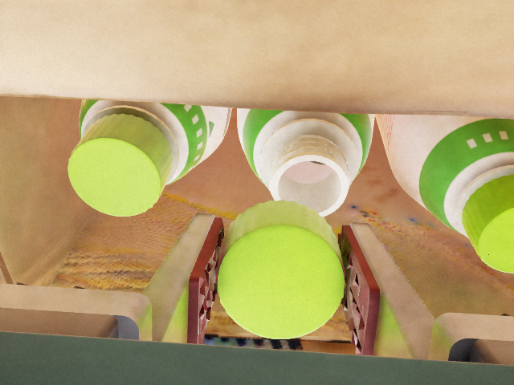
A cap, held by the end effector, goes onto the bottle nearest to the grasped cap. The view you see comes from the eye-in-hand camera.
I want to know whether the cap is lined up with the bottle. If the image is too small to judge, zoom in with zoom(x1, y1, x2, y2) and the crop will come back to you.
zoom(160, 125, 420, 385)
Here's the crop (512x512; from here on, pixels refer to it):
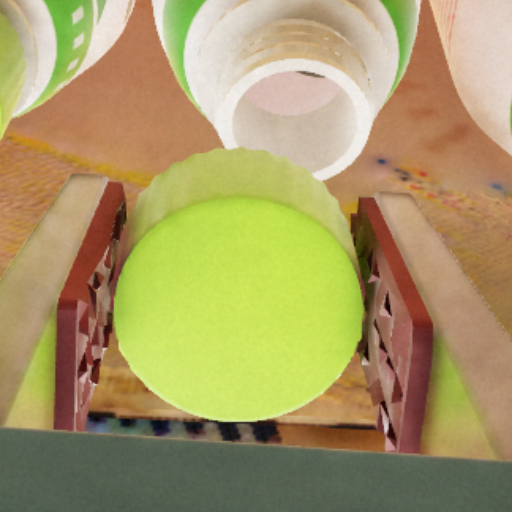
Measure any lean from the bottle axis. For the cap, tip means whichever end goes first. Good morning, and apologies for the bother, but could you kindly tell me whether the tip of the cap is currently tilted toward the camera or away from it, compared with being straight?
Away
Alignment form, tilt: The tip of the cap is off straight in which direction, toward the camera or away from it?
The tip is off straight by 16° away from the camera.
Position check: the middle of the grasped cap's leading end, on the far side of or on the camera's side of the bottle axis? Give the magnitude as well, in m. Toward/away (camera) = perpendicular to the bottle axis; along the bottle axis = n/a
0.0006 m to the camera's side
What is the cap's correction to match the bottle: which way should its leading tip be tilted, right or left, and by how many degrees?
Right, 2 degrees
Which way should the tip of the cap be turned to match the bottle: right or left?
Right
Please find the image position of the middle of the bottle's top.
(294, 124)
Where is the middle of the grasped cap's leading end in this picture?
(235, 257)
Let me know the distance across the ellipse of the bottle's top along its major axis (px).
150
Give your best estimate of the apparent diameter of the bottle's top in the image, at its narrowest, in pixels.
125
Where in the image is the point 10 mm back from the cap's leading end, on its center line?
(236, 291)
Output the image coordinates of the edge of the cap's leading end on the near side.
(230, 146)
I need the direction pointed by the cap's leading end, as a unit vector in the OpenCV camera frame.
[0.03, -0.30, 0.95]
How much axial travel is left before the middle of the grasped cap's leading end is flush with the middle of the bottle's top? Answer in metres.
0.0336 m
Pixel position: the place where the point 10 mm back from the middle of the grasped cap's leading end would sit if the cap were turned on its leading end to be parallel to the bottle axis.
(234, 309)
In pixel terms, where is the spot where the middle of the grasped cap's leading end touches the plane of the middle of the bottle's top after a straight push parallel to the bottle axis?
(239, 122)
